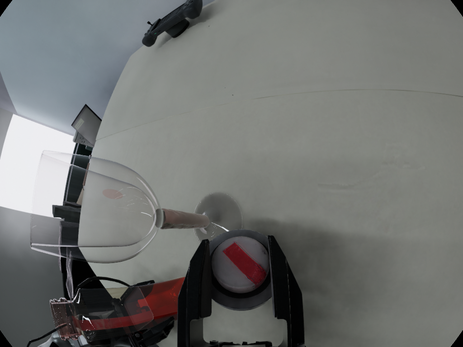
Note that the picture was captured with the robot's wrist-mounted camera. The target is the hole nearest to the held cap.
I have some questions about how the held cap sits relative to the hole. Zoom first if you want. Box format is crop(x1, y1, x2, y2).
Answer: crop(190, 220, 300, 330)
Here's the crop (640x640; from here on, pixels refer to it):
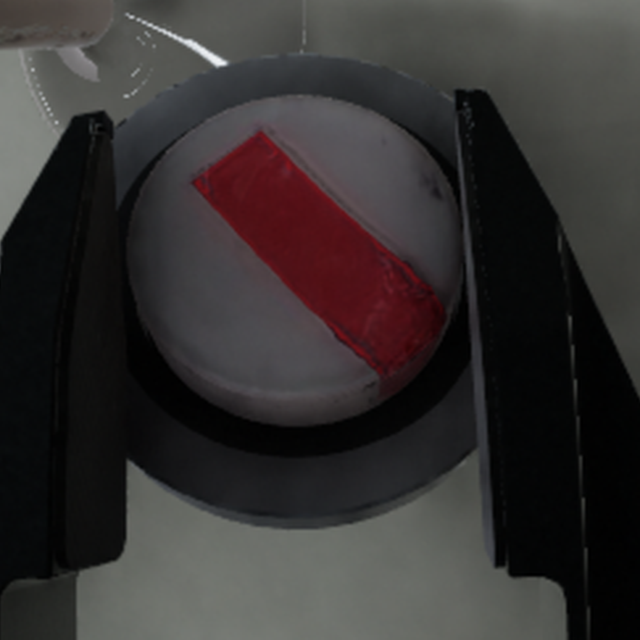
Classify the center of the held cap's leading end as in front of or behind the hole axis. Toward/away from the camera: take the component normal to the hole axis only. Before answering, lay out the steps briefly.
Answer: Leading end at [298, 276], hole at [297, 269]
Gap along the axis ≈ 2.7 mm
Pushed straight in, it lands at [298, 283]
Its miss has a component of 13.6 px toward the viewer
Scale that way ≈ 7.25 px/mm
Offset = 13.6 / 7.25 = 1.9 mm
So: in front
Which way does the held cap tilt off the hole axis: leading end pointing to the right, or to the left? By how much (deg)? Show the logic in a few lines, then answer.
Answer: Leading end at [298, 276]
10 mm back along its center line: [295, 250]
If it were straight, that would be at [297, 252]
The difference has a component of 1.6 px to the left
At about 8.6 px/mm, that's 1.6 / 8.6 = 0.2 mm
Its tail end leans asin(0.2 / 10) = 1° that way, so its leading end points to the right
So: 1 degree right
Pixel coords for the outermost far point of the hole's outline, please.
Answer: [289, 124]
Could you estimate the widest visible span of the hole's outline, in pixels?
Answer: 329
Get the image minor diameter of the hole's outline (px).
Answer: 300
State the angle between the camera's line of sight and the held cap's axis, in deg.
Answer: 18
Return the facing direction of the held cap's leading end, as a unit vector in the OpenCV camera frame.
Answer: [0.08, 0.72, 0.69]
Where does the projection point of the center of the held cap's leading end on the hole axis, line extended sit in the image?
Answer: [297, 263]
